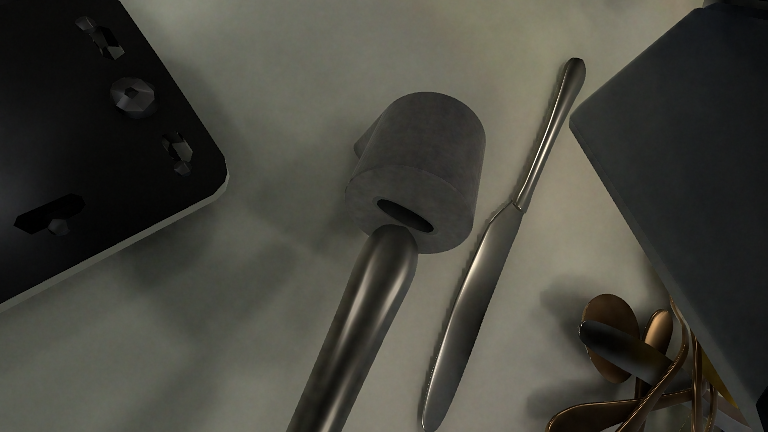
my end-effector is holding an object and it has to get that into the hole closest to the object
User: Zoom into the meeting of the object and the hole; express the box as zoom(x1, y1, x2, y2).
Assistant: zoom(260, 122, 570, 432)
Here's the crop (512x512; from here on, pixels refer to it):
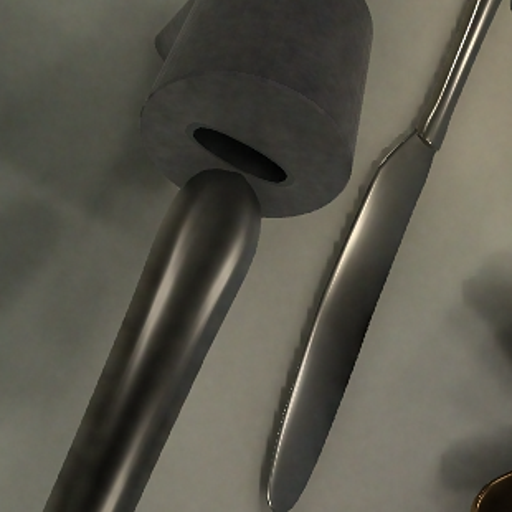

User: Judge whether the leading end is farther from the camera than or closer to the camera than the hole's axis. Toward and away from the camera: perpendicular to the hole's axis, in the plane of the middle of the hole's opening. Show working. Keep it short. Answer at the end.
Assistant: Leading end at x=235, y=178, hole at x=240, y=155
Gap along the axis ≈ 3.1 mm
Pushed straight in, it lands at x=239, y=165
Its miss has a component of 9.0 px farther from the camera
Scale that way ≈ 3.31 px/mm
Offset = 9.0 / 3.31 = 2.7 mm
=> farther

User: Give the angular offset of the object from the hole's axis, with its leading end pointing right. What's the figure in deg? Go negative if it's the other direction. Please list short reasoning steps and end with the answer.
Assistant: Leading end at x=235, y=178
30 mm back along its center line: x=170, y=329
If it were straight, that would be at x=185, y=334
The difference has a component of 15.0 px left
At about 6.71 px/mm, that's 15.0 / 6.71 = 2.2 mm
Its rear end leans asin(2.2 / 30) = 4° that way, so its leading end points right
=> 4

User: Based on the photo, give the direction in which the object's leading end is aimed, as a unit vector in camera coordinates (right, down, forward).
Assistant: [0.35, -0.73, 0.59]
